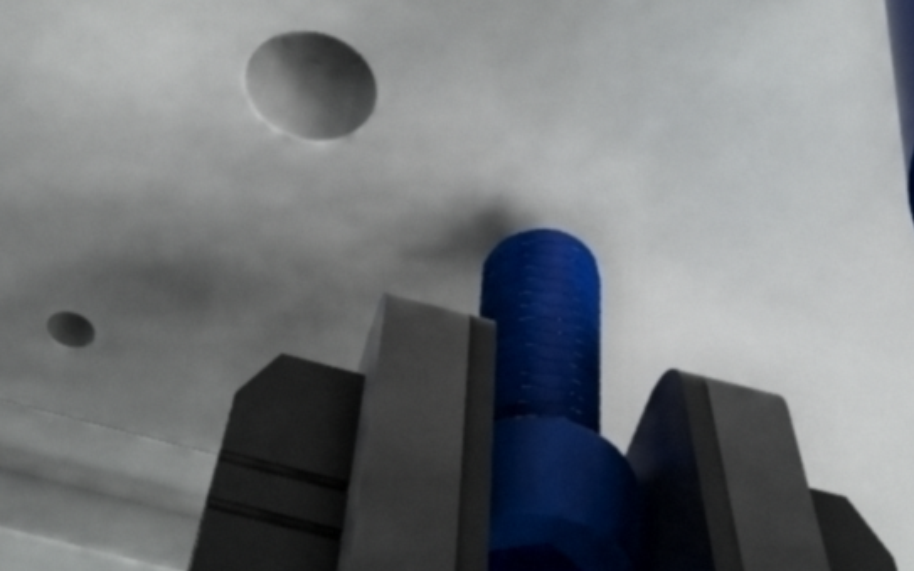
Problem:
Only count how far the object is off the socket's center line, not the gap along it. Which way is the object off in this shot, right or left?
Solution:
It's off to the right.
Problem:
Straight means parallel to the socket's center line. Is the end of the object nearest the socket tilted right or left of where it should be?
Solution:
left
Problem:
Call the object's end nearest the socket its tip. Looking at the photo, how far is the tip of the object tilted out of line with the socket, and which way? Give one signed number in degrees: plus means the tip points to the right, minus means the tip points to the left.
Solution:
-2°
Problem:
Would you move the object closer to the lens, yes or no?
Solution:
Yes
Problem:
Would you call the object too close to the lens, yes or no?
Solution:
No
